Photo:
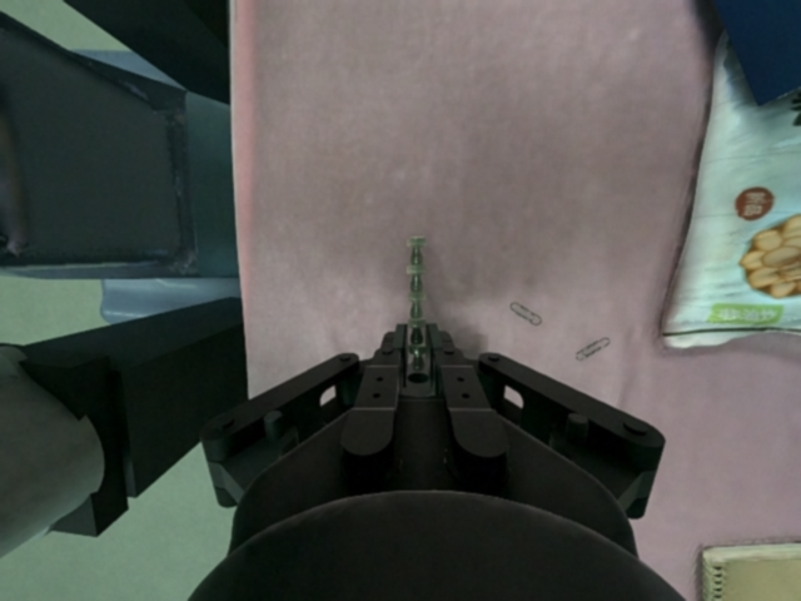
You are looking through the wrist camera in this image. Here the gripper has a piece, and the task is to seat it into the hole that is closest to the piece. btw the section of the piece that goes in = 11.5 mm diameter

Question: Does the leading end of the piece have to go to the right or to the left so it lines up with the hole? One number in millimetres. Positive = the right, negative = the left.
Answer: 0.0
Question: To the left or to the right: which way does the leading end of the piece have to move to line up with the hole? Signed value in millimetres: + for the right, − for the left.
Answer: 0.0
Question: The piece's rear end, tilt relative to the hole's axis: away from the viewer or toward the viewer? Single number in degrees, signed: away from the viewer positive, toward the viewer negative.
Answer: +7
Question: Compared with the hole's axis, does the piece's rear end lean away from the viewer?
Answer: yes
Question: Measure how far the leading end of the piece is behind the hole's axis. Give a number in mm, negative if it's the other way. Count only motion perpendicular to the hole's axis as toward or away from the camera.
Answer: +3.8
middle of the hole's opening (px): (418, 377)
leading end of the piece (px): (418, 370)
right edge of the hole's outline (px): (429, 377)
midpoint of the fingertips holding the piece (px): (416, 342)
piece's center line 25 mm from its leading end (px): (417, 330)
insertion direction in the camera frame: [0.02, 0.98, 0.18]
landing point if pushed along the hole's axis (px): (418, 374)
